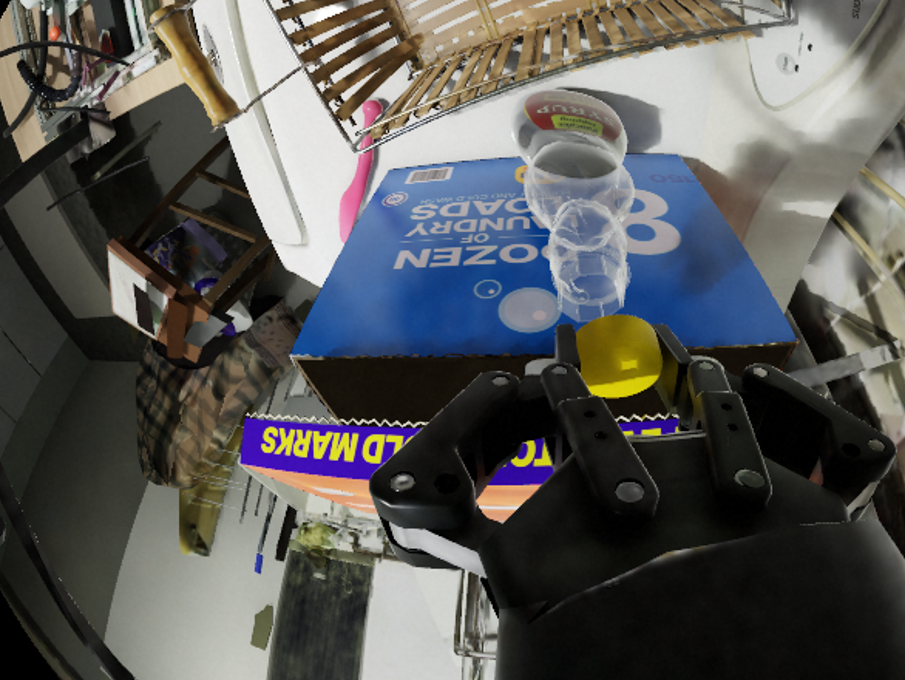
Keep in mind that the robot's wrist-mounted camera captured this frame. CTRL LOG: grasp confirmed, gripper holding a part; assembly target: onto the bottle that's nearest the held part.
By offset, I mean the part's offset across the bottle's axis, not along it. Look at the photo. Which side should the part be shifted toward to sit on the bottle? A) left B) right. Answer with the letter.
A
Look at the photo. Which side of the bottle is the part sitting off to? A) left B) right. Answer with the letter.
B
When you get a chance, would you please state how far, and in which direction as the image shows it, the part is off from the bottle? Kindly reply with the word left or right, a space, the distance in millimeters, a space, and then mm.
right 6 mm
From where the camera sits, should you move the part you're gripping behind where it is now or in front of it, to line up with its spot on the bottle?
In front
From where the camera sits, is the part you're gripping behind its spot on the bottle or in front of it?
Behind
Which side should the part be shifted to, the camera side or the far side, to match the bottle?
The camera side, 8 mm.
